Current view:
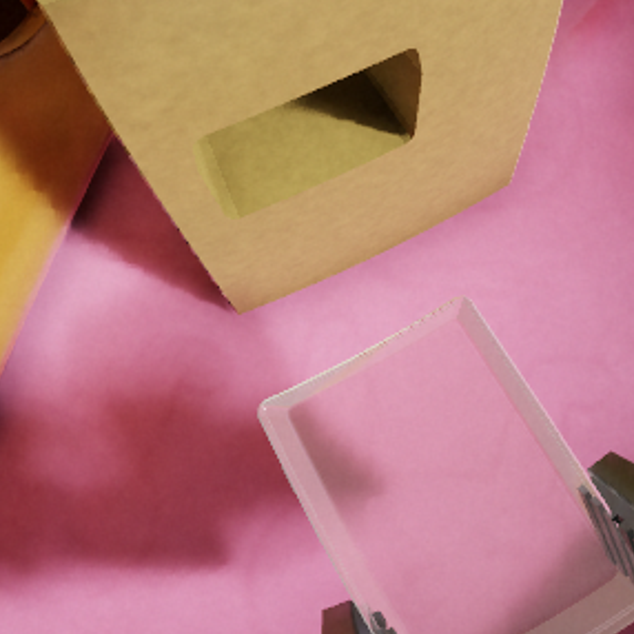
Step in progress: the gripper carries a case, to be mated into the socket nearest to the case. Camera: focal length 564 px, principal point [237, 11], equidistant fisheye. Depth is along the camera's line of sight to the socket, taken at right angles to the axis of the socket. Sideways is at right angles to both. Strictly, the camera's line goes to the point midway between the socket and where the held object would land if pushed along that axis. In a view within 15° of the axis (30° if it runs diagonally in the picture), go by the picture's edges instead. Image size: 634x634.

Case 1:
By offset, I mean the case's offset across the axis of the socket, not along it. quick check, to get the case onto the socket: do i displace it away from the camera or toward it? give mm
toward the camera, 13.8 mm
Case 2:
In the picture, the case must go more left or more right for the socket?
More right
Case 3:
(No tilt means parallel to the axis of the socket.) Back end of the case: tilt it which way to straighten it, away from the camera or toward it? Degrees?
Toward the camera, 4°
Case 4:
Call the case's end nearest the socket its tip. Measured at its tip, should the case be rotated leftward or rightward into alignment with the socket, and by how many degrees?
Rightward, 3°
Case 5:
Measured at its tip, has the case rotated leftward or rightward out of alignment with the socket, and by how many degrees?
Leftward, 3°
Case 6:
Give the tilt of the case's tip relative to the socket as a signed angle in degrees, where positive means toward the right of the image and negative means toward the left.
-3°
